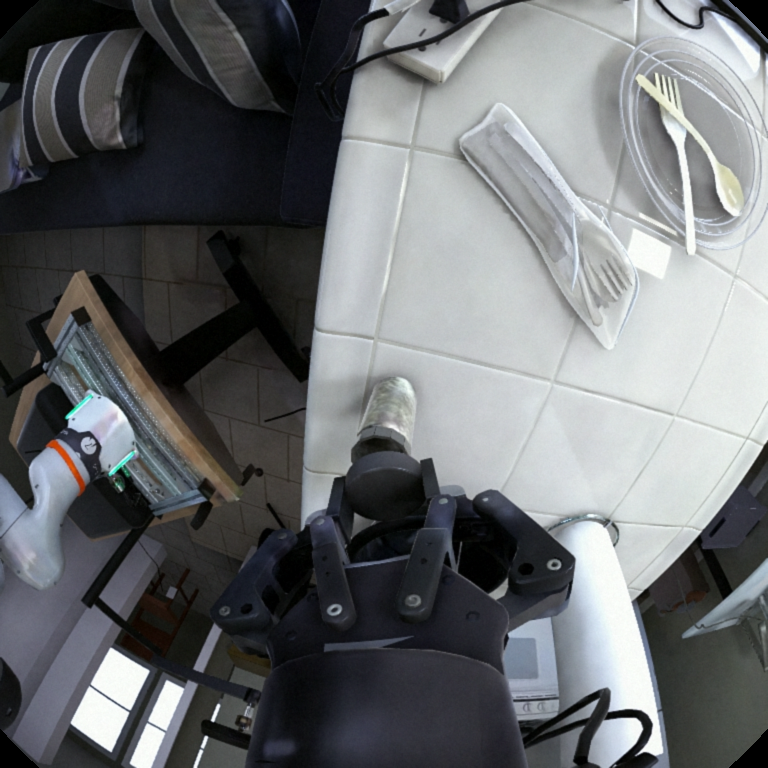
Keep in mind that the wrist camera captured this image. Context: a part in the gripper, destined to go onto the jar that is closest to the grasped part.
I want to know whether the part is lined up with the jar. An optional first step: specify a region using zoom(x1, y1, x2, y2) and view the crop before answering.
zoom(350, 370, 510, 530)
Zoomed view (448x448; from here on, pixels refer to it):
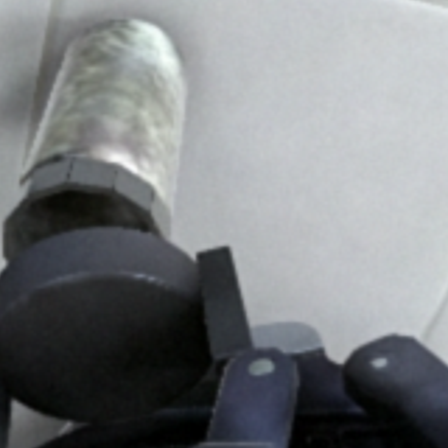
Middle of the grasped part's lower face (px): [99, 308]
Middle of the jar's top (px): [83, 251]
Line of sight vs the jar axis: 41°
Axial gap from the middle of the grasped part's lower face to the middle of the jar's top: 29.7 mm
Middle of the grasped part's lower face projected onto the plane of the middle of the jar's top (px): [117, 220]
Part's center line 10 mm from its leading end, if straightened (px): [92, 342]
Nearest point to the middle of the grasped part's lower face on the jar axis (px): [62, 340]

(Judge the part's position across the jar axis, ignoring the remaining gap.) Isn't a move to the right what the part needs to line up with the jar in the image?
No

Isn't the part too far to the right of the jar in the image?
Yes

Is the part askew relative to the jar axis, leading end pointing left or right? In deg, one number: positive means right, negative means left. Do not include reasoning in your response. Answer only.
-12

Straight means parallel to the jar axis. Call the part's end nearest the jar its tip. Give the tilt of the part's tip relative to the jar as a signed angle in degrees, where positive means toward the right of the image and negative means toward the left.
-12°

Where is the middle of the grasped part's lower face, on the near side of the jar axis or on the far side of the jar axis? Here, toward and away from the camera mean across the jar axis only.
Near side

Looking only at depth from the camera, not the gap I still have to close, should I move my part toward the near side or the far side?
Toward the far side.
